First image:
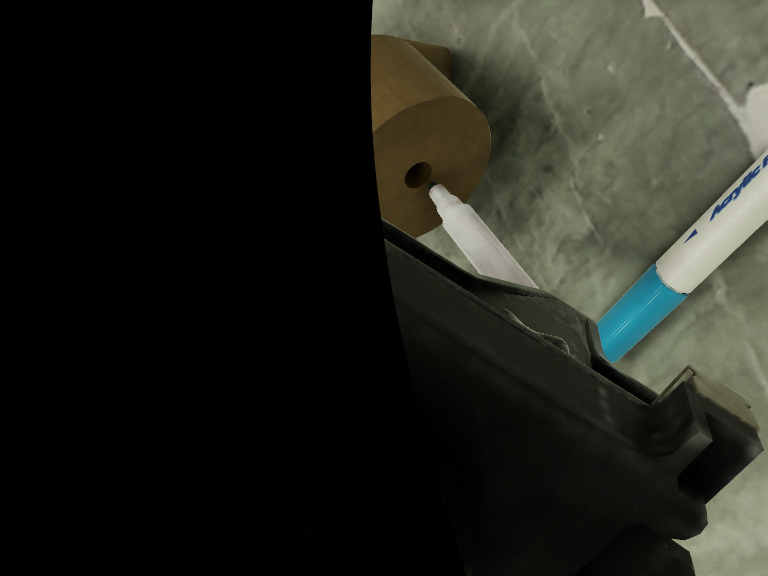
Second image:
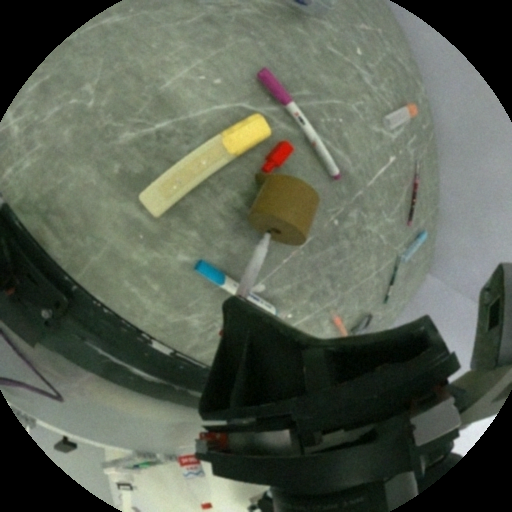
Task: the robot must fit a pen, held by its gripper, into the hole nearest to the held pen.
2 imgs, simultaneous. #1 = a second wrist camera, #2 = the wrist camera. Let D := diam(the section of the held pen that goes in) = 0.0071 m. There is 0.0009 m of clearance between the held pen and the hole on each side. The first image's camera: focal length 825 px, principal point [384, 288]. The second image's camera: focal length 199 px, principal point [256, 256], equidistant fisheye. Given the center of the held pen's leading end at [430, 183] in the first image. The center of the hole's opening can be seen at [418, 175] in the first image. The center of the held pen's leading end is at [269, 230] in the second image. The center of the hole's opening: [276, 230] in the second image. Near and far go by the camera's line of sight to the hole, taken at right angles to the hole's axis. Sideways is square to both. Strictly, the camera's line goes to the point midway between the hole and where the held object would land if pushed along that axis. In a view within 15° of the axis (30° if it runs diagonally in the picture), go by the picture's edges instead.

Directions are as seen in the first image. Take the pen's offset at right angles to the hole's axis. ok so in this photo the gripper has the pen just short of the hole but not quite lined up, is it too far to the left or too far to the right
too far to the right
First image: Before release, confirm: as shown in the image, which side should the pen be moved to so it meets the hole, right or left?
Left
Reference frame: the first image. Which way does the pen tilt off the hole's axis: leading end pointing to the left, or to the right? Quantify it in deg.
Right, 2 degrees
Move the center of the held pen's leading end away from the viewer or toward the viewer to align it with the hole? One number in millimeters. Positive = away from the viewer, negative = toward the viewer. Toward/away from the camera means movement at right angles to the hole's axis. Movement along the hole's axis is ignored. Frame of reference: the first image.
-6
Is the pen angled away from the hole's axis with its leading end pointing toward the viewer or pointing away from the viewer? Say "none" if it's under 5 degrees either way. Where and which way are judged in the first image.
none
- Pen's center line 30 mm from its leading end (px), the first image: [483, 250]
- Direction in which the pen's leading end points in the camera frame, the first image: [-0.43, -0.65, 0.62]
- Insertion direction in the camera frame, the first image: [-0.48, -0.64, 0.60]
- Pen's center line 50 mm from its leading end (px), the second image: [243, 290]
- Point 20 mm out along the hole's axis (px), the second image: [265, 254]
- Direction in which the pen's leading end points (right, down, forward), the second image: [0.39, -0.88, 0.27]
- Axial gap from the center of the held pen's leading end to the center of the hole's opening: 0 mm
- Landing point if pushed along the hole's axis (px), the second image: [269, 229]
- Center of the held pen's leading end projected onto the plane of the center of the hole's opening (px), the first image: [429, 182]
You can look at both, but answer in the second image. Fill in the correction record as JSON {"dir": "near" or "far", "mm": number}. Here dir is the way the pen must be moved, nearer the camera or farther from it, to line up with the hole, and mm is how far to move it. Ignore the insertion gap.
{"dir": "near", "mm": 4}
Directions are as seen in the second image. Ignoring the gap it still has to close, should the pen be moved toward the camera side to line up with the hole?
Yes
